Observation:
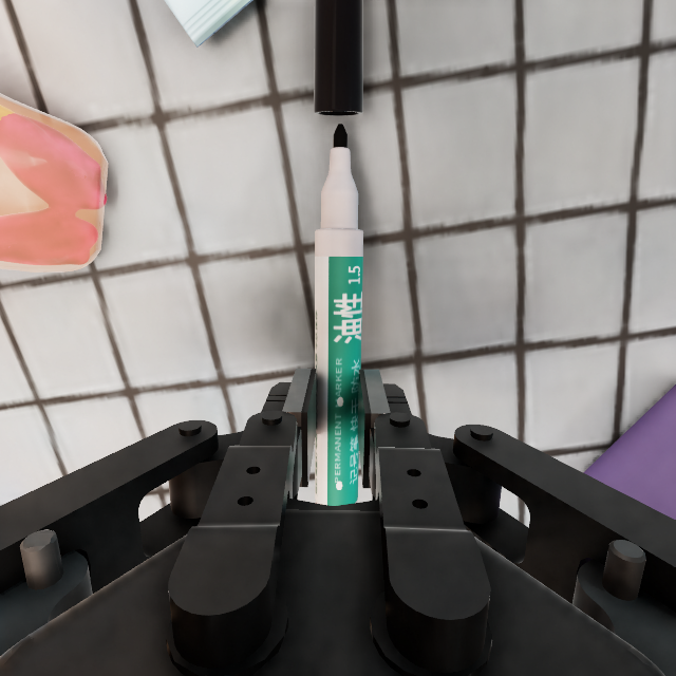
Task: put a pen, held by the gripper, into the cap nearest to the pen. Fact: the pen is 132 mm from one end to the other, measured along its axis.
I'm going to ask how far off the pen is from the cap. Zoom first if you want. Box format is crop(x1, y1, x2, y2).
crop(250, 80, 410, 240)
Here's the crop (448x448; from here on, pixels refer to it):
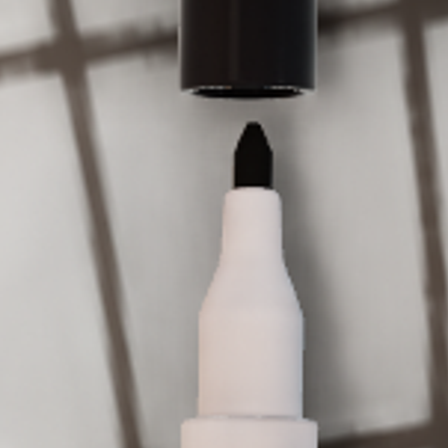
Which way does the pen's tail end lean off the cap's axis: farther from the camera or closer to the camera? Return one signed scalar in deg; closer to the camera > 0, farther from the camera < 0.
10
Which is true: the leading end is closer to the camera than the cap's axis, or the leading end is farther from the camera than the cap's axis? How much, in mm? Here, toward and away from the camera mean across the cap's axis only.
Can't tell exactly from this view: probably between 7 mm closer and 6 mm farther. A closer look or another angle would help.
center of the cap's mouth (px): [247, 93]
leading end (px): [253, 124]
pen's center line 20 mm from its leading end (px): [251, 316]
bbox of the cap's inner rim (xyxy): [193, 87, 302, 99]
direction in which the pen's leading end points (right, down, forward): [0.01, -0.99, -0.17]
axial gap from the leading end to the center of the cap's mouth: 3 mm
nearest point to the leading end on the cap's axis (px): [247, 126]
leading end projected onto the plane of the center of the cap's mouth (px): [253, 90]
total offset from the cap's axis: 3 mm
